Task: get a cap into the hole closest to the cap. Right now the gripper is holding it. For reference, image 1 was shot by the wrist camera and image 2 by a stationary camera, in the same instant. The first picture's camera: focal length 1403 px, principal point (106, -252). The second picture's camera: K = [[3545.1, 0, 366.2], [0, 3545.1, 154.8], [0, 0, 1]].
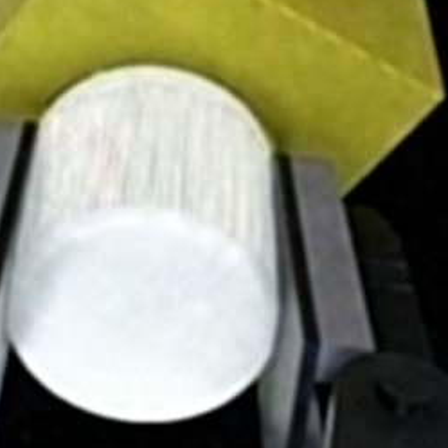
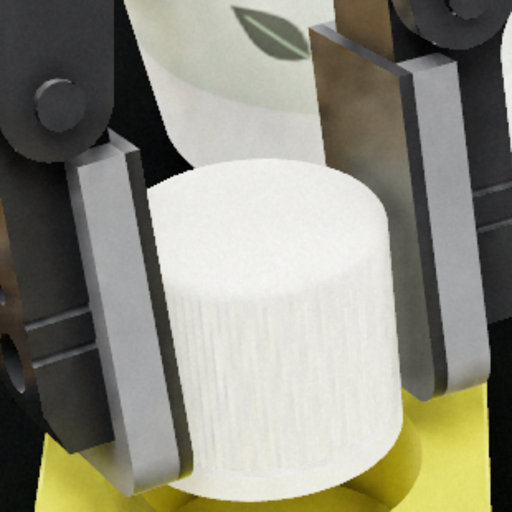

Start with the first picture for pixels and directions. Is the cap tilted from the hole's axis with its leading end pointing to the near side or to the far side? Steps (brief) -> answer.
If it were straight, the cap would be seen about 44° from end-on
It's seen about 39° from end-on
Its rear end leans 44 - 39 = 5° to the near side, so its leading end points to the far side
=> far side

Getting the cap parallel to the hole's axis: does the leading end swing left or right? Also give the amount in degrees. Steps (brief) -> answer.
Leading end at (150, 166)
20 mm back along its center line: (142, 287)
If it were straight, that would be at (143, 300)
The difference has a component of 1.5 px left
At about 9.27 px/mm, that's 1.5 / 9.27 = 0.2 mm
Its rear end leans asin(0.2 / 20) = 1° that way, so its leading end points right
=> 1 degree left

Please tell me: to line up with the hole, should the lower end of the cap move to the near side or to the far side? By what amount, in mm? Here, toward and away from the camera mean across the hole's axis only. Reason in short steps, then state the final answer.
The first picture: leading end at (150, 166), hole at (150, 164)
The second picture: leading end at (267, 426), hole at (277, 455)
Let g be the gap along the axis, d the offset away from the first picture's camera, and s the offset to the right in the first picture
s ≈ 0.0 mm
In the first picture it looks 0.3 mm out along the axis: 0.7 g + 0.72 d = 0.3
In the second picture it looks 3.1 mm out along the axis: 0.8 g - 0.54 d + 0.28 s = 3.1
Solving: g = 2.5 mm, d = -2.0 mm
=> 2.0 mm to the far side
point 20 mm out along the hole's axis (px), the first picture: (143, 295)
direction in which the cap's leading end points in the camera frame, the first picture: [0.07, -0.37, 0.92]
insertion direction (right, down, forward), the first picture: [0.07, -0.46, 0.88]
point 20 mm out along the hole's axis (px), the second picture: (272, 301)
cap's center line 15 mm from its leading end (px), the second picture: (255, 305)
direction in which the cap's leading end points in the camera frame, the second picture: [0.07, 0.88, 0.47]
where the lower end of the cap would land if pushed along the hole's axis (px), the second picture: (267, 445)
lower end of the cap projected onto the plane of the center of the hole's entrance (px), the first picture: (151, 151)
